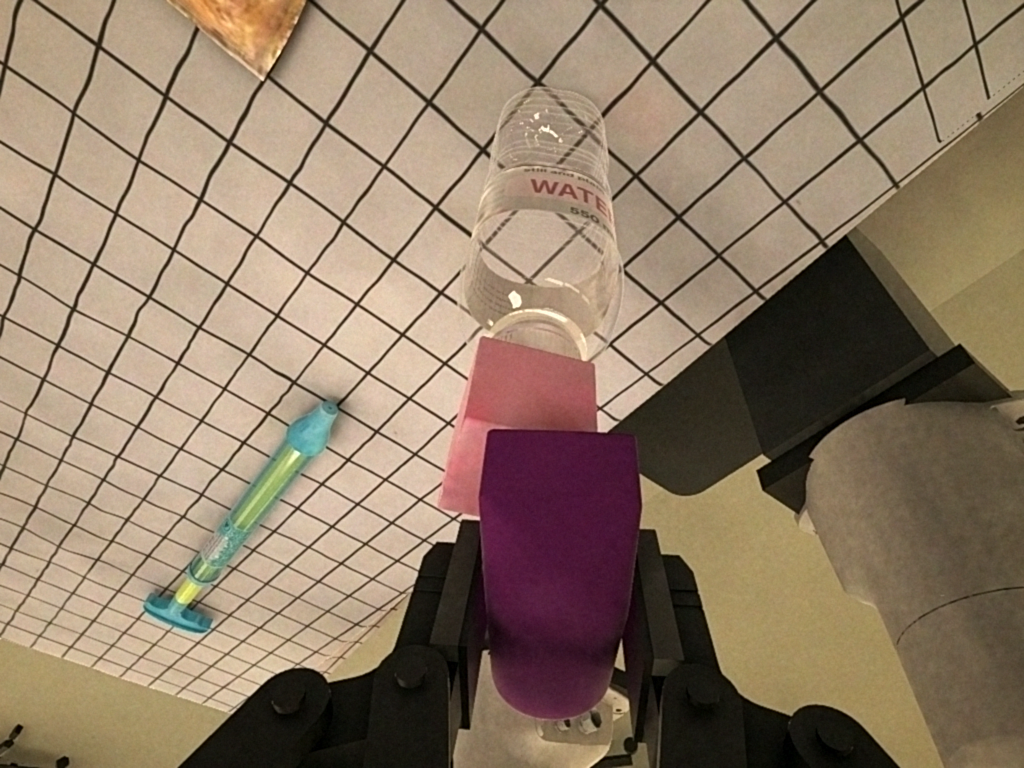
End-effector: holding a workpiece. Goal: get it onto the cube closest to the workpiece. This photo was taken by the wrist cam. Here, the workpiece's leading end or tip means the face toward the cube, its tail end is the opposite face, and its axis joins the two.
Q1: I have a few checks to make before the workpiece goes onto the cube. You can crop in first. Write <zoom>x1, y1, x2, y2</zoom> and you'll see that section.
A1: <zoom>290, 260, 790, 760</zoom>
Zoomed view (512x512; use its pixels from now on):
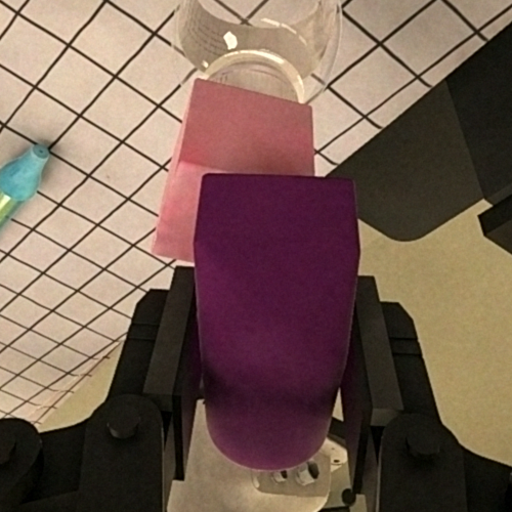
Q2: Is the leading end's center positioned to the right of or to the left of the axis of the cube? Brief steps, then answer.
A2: Leading end at (272, 261), cube at (228, 227)
Gap along the axis ≈ 9.6 mm
Pushed straight on, it lands at (272, 230)
Its miss has a component of 44.5 px to the right
Scale that way ≈ 4.05 px/mm
Offset = 44.5 / 4.05 = 11.0 mm
=> Right
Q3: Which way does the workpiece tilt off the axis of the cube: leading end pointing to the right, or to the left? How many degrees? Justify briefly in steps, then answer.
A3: Leading end at (272, 261)
30 mm back along its center line: (268, 386)
If it were straight, that would be at (270, 381)
The difference has a component of 1.5 px to the left
At about 4.99 px/mm, that's 1.5 / 4.99 = 0.3 mm
Its tail end leans asin(0.3 / 30) = 1° that way, so its leading end points to the right
=> Right, 1°
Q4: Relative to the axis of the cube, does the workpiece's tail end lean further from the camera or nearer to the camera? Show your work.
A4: Leading end at (272, 261)
30 mm back along its center line: (268, 386)
If it were straight, that would be at (270, 381)
The difference has a component of 5.5 px further from the camera
At about 2.53 px/mm, that's 5.5 / 2.53 = 2.2 mm
Its tail end leans asin(2.2 / 30) = 4° that way, so its leading end points nearer to the camera
=> Further
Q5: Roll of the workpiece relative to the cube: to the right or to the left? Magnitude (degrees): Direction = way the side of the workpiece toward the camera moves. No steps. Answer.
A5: Left, 15°
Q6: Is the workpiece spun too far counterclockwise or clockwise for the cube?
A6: Counterclockwise
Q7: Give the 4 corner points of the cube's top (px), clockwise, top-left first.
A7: (176, 161), (318, 194), (272, 282), (148, 256)
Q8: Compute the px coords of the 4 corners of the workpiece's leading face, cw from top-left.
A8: (201, 169), (355, 177), (326, 330), (211, 323)
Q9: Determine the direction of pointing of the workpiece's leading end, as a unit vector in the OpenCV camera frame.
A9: [0.08, -0.70, 0.71]
